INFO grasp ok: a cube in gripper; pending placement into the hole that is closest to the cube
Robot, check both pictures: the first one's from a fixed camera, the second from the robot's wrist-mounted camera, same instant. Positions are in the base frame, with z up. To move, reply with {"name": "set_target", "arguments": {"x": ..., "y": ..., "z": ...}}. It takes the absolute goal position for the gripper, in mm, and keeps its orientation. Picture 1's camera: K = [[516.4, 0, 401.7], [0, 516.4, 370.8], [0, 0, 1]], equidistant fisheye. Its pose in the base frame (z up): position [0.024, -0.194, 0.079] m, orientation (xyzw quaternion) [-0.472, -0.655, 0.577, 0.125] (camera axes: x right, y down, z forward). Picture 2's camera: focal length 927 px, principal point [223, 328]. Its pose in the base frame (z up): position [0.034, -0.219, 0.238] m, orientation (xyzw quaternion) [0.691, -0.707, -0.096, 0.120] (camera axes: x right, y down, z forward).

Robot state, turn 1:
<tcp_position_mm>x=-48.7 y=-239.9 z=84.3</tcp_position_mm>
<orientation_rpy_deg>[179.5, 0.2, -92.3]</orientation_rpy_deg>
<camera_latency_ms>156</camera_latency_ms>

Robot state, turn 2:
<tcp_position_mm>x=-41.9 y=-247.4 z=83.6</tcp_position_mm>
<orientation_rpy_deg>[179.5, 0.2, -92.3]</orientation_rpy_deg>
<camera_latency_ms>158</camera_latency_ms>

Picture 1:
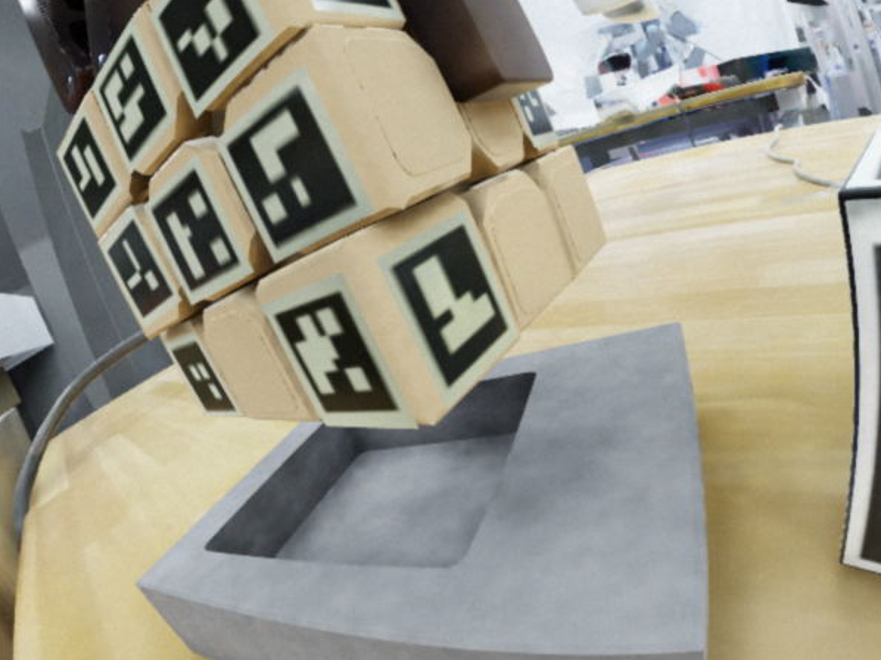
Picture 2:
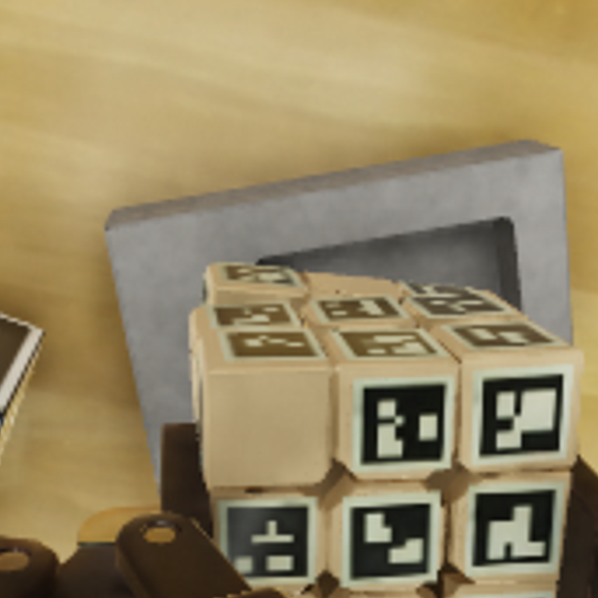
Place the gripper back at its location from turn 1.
{"name": "set_target", "arguments": {"x": -48.7, "y": -239.9, "z": 84.3}}

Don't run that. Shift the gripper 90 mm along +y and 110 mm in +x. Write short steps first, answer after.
Now at x=-41.9 y=-247.4 z=83.6
Move by x=110.0 y=90.0 z=0.0
x: -41.9 + 110.0 = 68.1
y: -247.4 + 90.0 = -157.4
z: 83.6 + 0.0 = 83.6
So: {"name": "set_target", "arguments": {"x": 68.1, "y": -157.4, "z": 83.6}}

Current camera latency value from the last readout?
158 ms
